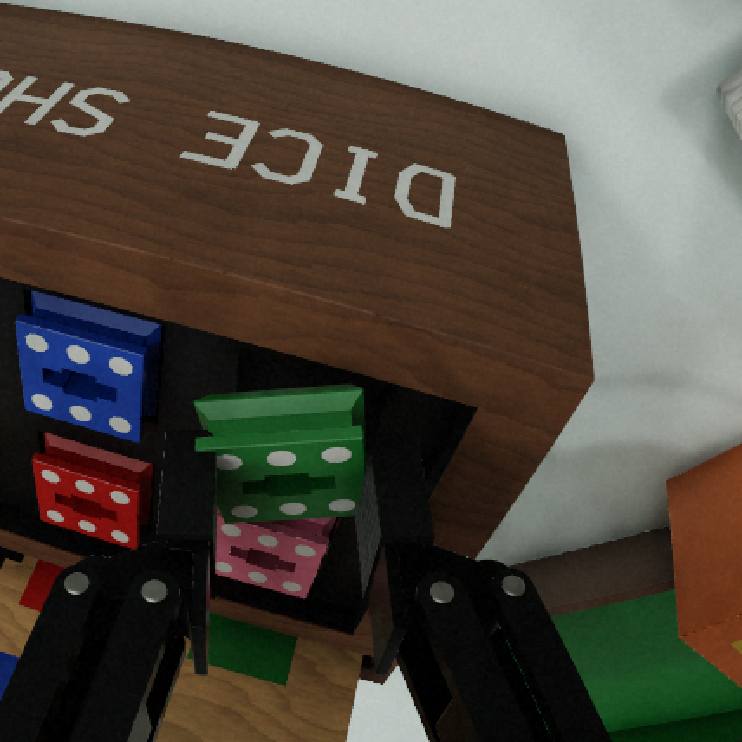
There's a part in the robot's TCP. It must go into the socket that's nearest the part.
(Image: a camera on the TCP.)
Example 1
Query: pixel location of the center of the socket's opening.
(302, 418)
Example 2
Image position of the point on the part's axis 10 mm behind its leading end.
(287, 479)
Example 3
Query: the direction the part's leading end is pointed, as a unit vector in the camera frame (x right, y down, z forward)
[0.00, -0.83, 0.56]
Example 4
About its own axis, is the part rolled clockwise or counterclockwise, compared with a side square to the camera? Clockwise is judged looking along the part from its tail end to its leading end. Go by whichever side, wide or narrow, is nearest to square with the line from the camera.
Counterclockwise
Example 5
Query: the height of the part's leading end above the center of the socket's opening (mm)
13
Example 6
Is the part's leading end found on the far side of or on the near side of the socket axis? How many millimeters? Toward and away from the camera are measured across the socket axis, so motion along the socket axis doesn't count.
11 mm to the near side
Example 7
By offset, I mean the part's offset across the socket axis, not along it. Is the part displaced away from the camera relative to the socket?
No
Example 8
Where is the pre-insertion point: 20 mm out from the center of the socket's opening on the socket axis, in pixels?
(279, 502)
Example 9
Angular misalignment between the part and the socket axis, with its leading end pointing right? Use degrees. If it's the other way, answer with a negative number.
-14
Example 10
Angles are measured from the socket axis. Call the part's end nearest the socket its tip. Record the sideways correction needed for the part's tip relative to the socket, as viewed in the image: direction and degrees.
Right, 14°
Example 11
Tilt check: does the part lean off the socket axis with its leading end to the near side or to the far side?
Near side
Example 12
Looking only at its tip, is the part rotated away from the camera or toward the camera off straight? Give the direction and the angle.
Toward the camera, 6°
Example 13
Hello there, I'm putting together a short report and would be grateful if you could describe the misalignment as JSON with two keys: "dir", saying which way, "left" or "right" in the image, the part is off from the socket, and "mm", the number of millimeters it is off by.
{"dir": "left", "mm": 2}
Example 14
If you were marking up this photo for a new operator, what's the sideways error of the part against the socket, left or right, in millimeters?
Left, 2 mm
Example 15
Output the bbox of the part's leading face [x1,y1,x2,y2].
[200, 378, 362, 468]
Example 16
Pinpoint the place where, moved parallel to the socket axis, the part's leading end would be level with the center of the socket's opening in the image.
(302, 374)
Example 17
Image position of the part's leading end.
(286, 427)
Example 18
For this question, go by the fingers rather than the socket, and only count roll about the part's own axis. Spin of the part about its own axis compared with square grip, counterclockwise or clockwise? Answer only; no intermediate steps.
Counterclockwise
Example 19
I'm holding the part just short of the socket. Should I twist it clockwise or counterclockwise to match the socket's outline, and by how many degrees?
Clockwise, 15 degrees.
